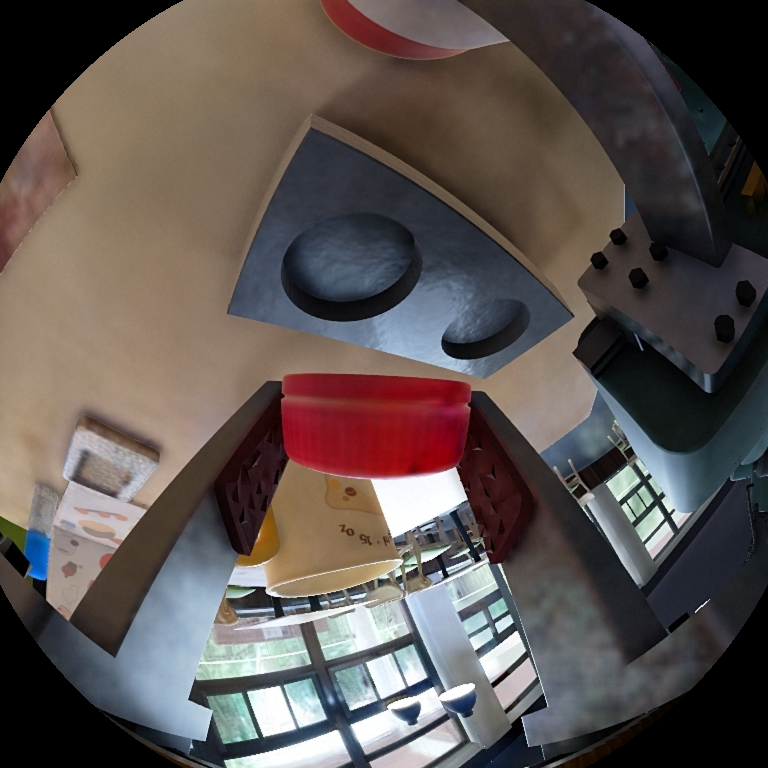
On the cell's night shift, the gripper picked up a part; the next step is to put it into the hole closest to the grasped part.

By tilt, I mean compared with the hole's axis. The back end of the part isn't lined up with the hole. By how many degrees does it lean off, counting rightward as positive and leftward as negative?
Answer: -14°
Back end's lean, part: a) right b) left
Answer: b
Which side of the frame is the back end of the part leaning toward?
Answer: Left
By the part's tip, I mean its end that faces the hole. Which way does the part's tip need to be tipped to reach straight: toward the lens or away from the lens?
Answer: Away from the lens, by 26°.
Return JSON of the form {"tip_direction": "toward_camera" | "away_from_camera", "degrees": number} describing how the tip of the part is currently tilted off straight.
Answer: {"tip_direction": "toward_camera", "degrees": 26}
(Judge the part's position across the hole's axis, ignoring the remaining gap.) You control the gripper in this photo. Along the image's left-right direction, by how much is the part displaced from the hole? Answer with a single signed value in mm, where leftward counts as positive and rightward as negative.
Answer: -0.9 mm
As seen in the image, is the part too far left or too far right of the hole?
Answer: Too far right
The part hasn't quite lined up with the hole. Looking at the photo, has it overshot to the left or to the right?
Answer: It has overshot to the right.
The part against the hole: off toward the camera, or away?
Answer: toward the camera
